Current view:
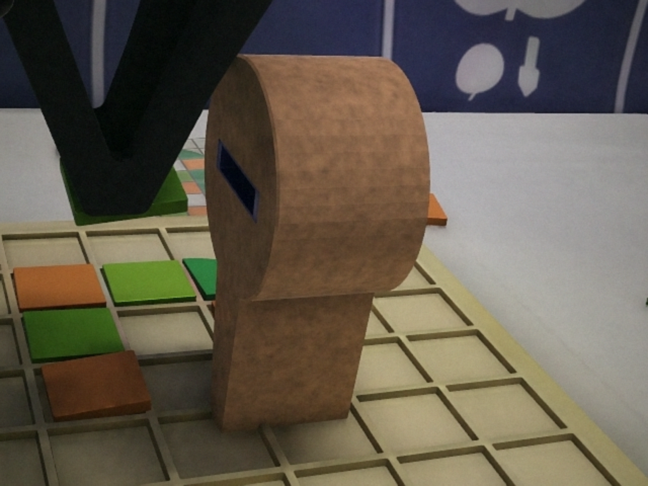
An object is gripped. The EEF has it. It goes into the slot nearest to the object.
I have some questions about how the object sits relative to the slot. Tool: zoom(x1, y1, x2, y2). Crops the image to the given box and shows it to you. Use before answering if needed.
zoom(70, 60, 350, 340)
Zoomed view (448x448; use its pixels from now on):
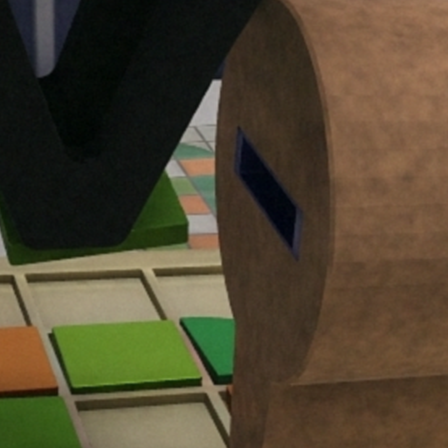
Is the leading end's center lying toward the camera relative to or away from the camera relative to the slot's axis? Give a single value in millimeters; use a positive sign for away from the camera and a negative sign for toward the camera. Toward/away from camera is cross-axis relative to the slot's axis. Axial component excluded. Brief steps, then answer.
Leading end at (169, 188), slot at (266, 190)
Gap along the axis ≈ 14.5 mm
Pushed straight in, it lands at (261, 185)
Its miss has a component of 5.3 px away from the camera
Scale that way ≈ 1.9 px/mm
Offset = 5.3 / 1.9 = 2.8 mm
Answer: 2.8
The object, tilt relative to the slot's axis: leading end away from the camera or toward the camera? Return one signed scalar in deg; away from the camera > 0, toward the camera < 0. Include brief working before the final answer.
If it were straight, the object would be seen about 76° from end-on
It's seen about 79° from end-on
Its back end leans 79 - 76 = 3° away from the camera, so its leading end points toward the camera
Answer: -3
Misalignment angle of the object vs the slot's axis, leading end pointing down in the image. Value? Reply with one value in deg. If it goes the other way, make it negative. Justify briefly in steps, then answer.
Leading end at (169, 188)
20 mm back along its center line: (37, 202)
If it were straight, that would be at (37, 191)
The difference has a component of 11.1 px down in the image
At about 6.75 px/mm, that's 11.1 / 6.75 = 1.6 mm
Its back end leans asin(1.6 / 20) = 5° that way, so its leading end points up in the image
Answer: -5
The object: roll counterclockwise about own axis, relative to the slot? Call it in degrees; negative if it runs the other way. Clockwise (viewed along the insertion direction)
-7
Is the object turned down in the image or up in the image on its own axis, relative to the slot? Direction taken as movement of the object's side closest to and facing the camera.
Down
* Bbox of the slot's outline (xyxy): [239, 135, 296, 249]
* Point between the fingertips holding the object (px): (56, 211)
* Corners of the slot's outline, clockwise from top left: (242, 135), (296, 208), (292, 249), (239, 174)
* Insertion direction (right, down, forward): [0.93, -0.05, 0.37]
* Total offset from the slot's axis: 2.9 mm
